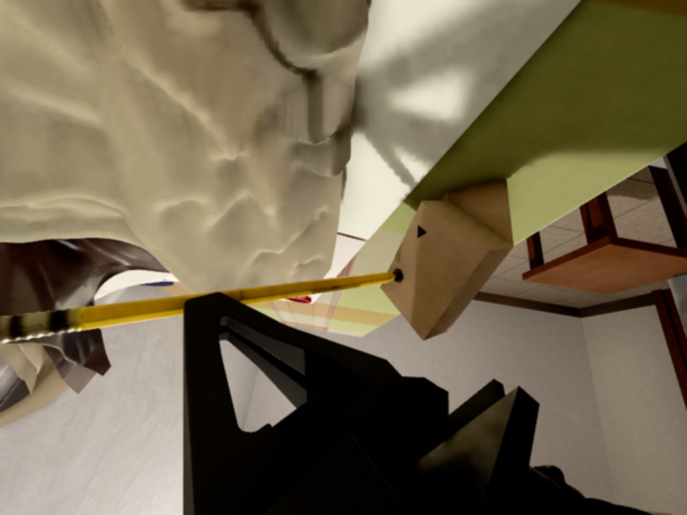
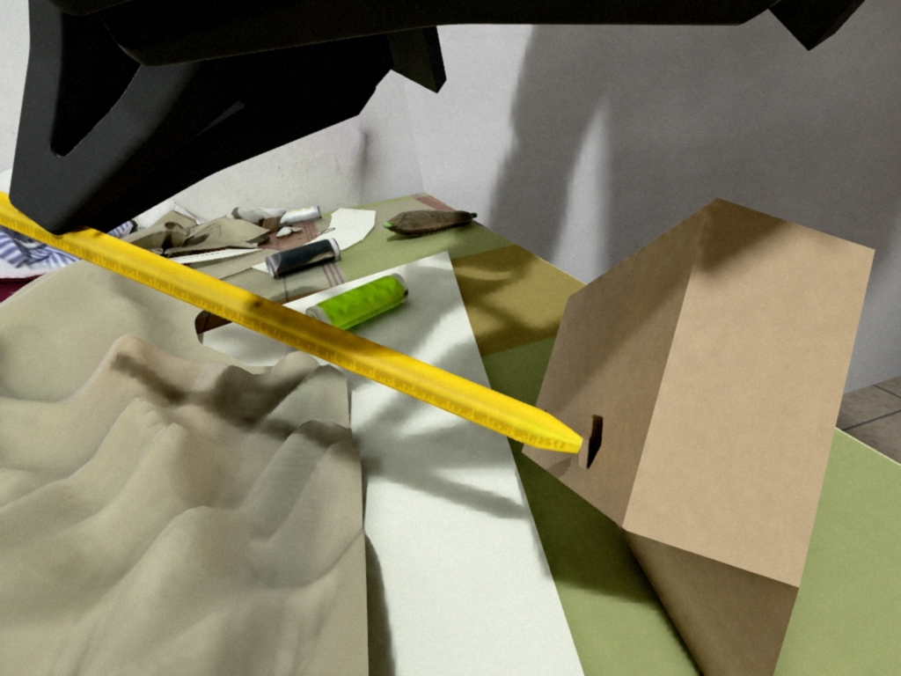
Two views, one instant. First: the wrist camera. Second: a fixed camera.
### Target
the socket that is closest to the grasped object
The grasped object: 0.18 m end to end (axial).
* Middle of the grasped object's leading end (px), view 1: [394, 276]
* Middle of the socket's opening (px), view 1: [397, 275]
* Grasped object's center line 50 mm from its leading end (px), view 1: [340, 283]
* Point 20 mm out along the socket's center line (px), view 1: [376, 279]
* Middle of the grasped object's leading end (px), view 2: [581, 446]
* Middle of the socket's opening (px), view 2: [590, 441]
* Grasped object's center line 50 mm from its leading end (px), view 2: [343, 348]
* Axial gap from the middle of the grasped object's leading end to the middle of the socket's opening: 1.9 mm
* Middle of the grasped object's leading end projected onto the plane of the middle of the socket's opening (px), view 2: [590, 449]
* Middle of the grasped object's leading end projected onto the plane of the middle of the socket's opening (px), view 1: [396, 275]

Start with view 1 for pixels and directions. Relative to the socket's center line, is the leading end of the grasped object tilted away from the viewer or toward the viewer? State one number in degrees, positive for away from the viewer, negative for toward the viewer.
8.5

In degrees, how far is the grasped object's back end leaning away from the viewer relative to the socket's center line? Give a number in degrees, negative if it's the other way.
-8.5

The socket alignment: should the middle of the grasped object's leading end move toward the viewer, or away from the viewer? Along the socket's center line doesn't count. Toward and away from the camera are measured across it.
Toward

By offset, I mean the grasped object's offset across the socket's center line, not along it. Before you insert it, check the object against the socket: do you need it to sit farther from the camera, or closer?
Closer

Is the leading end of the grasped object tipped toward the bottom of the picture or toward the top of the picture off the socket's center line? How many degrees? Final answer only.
Down, 1.9°

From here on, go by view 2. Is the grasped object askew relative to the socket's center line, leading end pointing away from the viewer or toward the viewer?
Toward

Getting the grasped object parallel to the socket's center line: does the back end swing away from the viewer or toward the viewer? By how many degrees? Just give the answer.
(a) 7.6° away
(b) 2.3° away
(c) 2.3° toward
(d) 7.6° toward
d

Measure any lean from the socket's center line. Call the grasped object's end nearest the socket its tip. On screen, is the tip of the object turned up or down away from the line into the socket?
down

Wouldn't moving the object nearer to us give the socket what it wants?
No

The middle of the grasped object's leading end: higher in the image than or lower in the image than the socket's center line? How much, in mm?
Lower, 1.4 mm

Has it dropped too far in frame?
Yes
